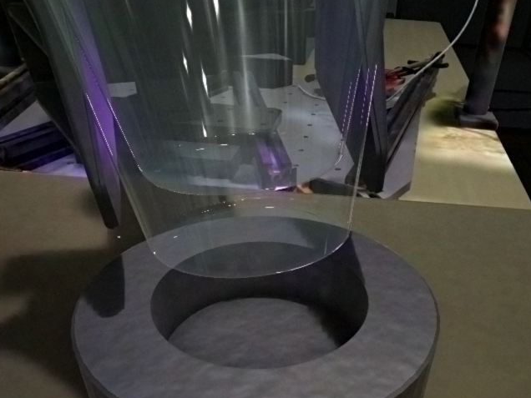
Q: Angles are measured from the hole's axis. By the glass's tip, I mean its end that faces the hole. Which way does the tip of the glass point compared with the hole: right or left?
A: Right
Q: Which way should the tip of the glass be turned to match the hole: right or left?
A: Left
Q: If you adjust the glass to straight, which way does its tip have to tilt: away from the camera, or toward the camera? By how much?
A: Away from the camera, 7 degrees
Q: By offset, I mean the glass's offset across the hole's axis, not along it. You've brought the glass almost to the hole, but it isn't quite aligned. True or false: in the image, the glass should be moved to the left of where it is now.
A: False
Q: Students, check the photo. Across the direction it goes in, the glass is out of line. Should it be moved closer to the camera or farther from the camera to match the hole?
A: Closer
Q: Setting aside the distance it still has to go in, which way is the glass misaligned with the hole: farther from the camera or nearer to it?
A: Farther
